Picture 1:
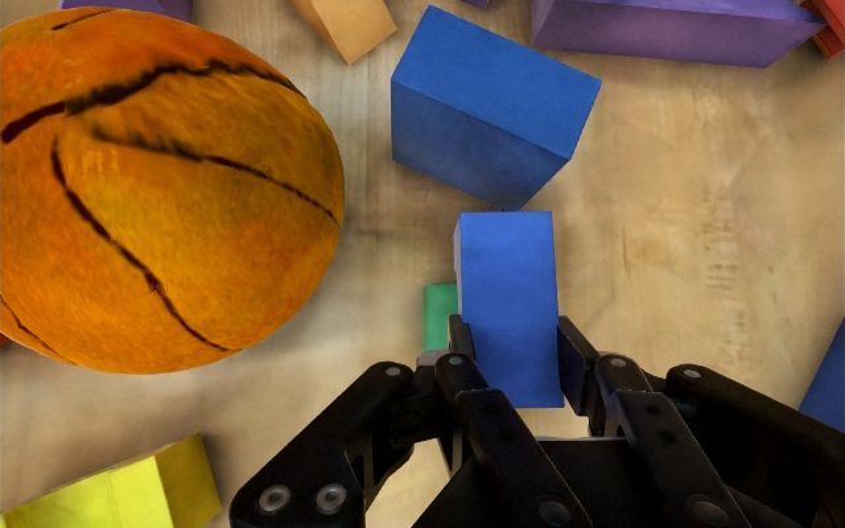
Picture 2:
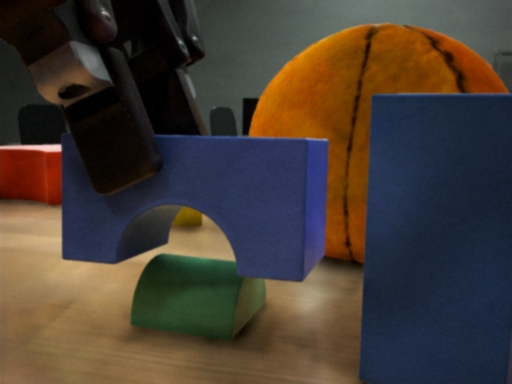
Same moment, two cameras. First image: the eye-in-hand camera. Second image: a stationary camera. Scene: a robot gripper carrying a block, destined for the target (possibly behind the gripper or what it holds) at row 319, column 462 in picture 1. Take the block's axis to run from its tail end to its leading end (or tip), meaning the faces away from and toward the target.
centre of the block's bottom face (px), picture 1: (493, 310)
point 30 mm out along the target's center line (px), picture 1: (474, 318)
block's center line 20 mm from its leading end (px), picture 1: (501, 308)
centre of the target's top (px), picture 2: (203, 259)
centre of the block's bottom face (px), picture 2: (198, 258)
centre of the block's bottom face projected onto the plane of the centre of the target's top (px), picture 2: (198, 272)
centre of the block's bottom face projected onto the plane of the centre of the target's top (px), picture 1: (491, 310)
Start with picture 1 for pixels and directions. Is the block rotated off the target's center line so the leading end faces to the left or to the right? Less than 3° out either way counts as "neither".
right
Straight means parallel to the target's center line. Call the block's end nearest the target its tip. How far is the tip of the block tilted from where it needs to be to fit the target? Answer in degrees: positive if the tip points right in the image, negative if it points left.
+3.6°
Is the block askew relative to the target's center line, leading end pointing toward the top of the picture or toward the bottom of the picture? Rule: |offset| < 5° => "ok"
ok
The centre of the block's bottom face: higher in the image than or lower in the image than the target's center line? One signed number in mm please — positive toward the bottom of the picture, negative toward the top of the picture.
-4
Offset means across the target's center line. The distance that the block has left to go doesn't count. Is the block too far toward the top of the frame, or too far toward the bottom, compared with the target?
Too far toward the top
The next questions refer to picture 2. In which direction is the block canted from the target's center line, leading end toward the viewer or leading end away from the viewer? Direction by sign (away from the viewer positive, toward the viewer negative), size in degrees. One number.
-3.5
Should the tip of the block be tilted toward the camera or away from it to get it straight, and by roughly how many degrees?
Away from the camera, 3.5°
